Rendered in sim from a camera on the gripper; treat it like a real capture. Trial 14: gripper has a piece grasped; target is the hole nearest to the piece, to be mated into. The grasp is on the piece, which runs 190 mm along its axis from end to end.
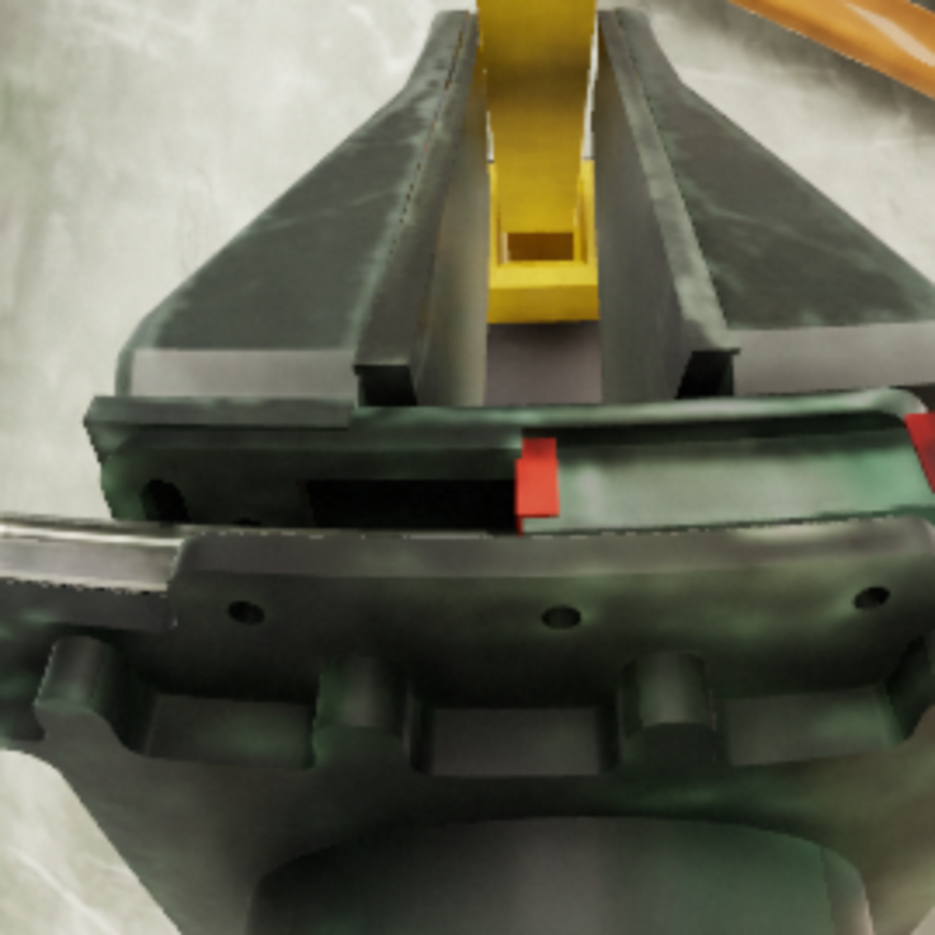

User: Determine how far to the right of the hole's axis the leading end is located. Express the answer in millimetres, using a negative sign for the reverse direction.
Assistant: -0.6
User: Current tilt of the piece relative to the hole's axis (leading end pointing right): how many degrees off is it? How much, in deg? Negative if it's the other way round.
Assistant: 0
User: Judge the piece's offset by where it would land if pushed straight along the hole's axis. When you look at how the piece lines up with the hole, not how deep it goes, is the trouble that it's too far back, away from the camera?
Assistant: Yes
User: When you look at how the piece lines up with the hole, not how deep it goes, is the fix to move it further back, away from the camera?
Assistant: No
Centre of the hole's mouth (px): (540, 223)
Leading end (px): (537, 202)
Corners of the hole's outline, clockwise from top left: (497, 184), (581, 181), (585, 262), (498, 265)
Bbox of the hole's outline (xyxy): [497, 181, 585, 265]
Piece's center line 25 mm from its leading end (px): (536, 154)
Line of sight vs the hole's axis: 18°
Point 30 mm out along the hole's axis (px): (539, 168)
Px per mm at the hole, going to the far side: 4.8
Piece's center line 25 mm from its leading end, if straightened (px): (535, 153)
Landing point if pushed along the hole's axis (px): (537, 209)
